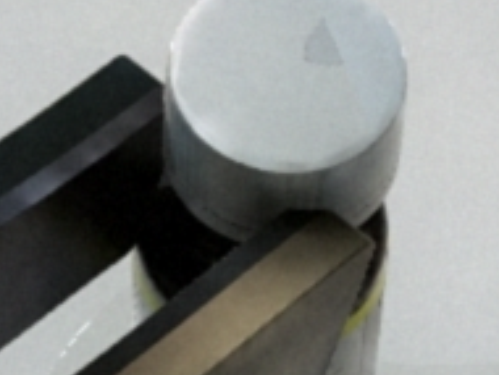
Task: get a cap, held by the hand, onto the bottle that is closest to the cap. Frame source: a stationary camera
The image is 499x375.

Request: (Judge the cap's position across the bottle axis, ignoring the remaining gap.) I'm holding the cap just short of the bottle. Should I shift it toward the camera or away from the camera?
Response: I should shift it toward the camera.

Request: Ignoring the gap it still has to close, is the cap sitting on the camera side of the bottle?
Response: No

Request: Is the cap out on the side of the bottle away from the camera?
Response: Yes

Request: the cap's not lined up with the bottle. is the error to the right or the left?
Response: to the right

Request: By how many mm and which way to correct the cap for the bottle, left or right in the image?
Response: 1.3 mm left

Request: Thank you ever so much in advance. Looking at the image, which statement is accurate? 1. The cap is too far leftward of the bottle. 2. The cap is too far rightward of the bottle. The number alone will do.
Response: 2
